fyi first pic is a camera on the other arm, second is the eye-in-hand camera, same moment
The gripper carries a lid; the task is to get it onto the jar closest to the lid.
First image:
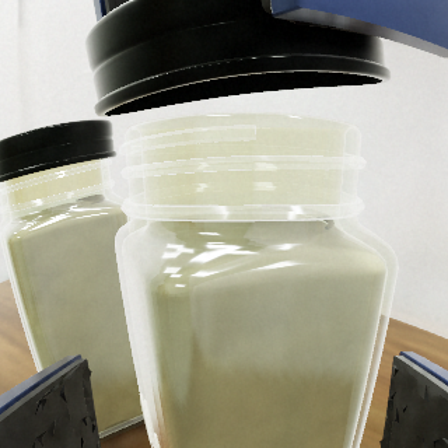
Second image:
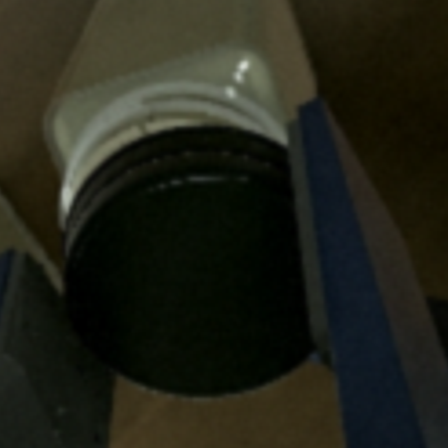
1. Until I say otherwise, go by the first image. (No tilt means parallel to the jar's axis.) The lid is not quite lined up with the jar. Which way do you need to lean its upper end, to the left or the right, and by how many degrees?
To the right, 7.8°

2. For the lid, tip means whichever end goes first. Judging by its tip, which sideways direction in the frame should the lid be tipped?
Left

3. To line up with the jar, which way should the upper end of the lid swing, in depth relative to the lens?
Away from the lens

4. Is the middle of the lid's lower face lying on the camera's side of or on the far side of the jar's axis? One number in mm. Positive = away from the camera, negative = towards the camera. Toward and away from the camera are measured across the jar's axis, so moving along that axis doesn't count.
-3.8

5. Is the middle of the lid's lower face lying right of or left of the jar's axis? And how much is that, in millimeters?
0.2 mm left
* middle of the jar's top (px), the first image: (243, 121)
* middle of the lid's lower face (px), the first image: (242, 87)
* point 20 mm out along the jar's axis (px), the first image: (243, 10)
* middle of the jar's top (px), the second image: (179, 227)
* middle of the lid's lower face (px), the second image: (202, 244)
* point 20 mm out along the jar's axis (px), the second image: (169, 287)
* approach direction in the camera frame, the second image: [0.08, -0.40, 0.91]
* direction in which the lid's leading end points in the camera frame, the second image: [0.00, -0.52, 0.85]
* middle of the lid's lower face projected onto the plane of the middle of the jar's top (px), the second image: (204, 230)
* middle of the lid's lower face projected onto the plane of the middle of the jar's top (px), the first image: (242, 119)

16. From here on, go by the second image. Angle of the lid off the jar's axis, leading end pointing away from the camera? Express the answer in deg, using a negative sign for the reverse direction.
-7.5

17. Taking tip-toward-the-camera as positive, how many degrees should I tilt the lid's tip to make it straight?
-7.5 degrees
